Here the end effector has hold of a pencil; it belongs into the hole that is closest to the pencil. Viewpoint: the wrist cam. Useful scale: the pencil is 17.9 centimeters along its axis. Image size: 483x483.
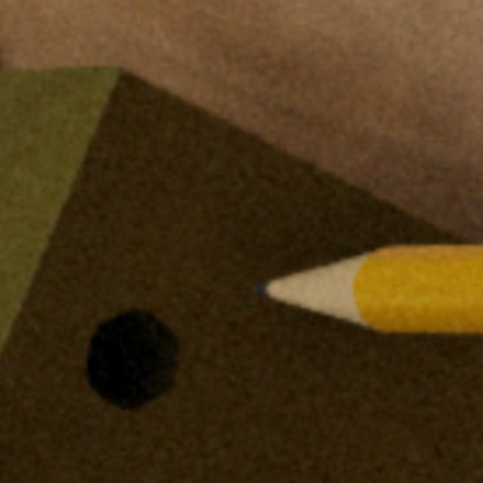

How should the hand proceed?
Swing the pencil's back end 3° toward the viewer, pivoting on its leading end. Shift the pencil 7.0 mm toward the bottom of the picture and 5.3 mm toward the viewer. Then guide it straight in.
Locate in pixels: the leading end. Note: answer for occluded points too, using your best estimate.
[253, 289]
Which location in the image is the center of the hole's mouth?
[133, 359]
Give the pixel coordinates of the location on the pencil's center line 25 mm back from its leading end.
[441, 289]
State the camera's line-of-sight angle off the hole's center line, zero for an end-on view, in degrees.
31°
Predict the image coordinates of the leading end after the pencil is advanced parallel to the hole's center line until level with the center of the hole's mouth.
[193, 287]
